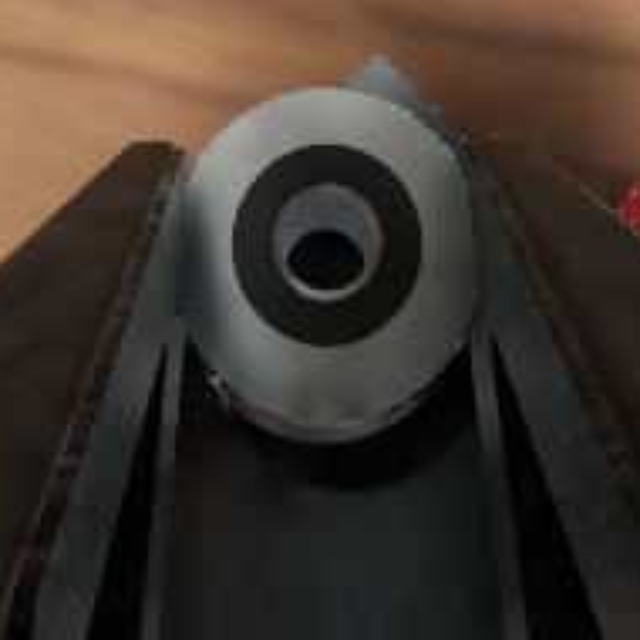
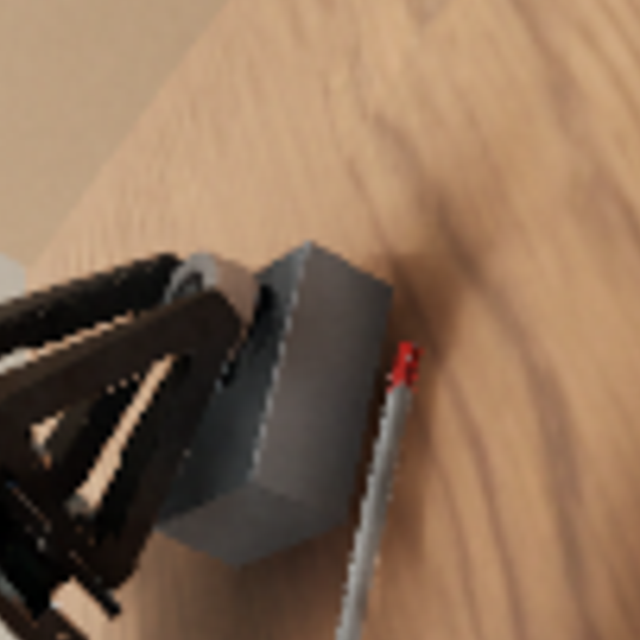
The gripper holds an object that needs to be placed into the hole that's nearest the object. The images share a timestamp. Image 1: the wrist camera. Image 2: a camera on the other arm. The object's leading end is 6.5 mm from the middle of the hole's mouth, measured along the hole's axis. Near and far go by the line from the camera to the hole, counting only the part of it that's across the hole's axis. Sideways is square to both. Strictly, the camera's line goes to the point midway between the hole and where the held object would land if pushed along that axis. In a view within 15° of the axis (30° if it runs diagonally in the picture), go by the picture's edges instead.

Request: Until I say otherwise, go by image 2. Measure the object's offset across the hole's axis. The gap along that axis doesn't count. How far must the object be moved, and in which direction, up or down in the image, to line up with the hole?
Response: 2.7 mm down

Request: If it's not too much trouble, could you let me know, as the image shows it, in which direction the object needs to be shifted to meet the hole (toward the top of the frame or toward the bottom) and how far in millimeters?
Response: Toward the bottom of the frame, 2.7 mm

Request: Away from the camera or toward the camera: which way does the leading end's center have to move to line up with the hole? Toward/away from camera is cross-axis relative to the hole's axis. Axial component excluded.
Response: toward

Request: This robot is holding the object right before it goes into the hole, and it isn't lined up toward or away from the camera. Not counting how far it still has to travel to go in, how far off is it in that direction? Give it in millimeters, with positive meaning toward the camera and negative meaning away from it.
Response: -1.9 mm

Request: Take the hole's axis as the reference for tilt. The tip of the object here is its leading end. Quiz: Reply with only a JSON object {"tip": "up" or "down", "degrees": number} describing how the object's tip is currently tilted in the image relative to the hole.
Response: {"tip": "up", "degrees": 6}

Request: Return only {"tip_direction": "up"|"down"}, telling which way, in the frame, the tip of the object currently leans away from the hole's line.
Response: {"tip_direction": "up"}

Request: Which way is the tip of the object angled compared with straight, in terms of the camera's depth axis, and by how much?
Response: Away from the camera, 5°

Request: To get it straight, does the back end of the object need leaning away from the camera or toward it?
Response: Away from the camera
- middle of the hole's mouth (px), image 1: (349, 316)
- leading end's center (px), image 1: (325, 274)
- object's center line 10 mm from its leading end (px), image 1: (326, 249)
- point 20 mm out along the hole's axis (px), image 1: (336, 251)
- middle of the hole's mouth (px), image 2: (243, 335)
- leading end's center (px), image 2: (227, 316)
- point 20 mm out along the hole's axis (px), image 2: (185, 305)
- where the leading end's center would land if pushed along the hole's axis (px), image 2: (245, 325)
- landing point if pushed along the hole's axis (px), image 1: (329, 293)
